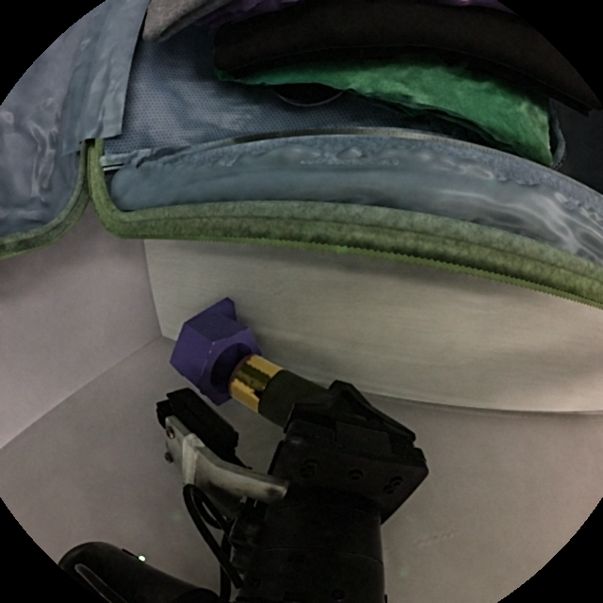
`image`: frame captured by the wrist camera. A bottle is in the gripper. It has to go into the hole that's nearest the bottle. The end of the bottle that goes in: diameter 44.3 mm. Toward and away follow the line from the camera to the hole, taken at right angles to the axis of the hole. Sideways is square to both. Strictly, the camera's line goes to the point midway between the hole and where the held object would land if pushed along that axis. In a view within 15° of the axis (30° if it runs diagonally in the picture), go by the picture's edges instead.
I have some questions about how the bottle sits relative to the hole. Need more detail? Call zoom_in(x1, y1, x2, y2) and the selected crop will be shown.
zoom_in(180, 300, 310, 430)
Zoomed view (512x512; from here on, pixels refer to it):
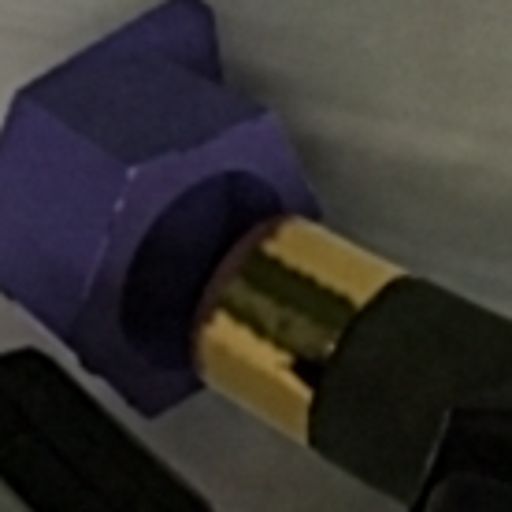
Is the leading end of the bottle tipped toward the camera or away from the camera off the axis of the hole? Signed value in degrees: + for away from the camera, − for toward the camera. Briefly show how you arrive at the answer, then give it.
If it were straight, the bottle would be seen about 56° from end-on
It's seen about 62° from end-on
Its tail end leans 62 - 56 = 6° away from the camera, so its leading end points toward the camera
So: -6
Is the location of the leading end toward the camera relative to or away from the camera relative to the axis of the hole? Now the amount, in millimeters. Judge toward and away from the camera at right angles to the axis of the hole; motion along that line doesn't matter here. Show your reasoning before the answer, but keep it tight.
Leading end at [252, 299], hole at [208, 273]
Gap along the axis ≈ 4.1 mm
Pushed straight in, it lands at [240, 291]
Its miss has a component of 36.7 px away from the camera
Scale that way ≈ 2.63 px/mm
Offset = 36.7 / 2.63 = 14.0 mm
So: Away, 14.0 mm
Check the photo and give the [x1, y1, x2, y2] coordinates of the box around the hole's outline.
[120, 169, 285, 370]
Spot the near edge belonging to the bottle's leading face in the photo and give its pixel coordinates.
[211, 272]
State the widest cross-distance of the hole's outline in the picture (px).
220 px
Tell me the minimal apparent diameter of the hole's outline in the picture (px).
137 px
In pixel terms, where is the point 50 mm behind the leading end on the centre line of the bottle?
[439, 403]
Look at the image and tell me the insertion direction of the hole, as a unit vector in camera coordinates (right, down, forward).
[-0.82, -0.28, 0.49]
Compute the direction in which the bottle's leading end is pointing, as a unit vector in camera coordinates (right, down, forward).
[-0.86, -0.32, 0.39]
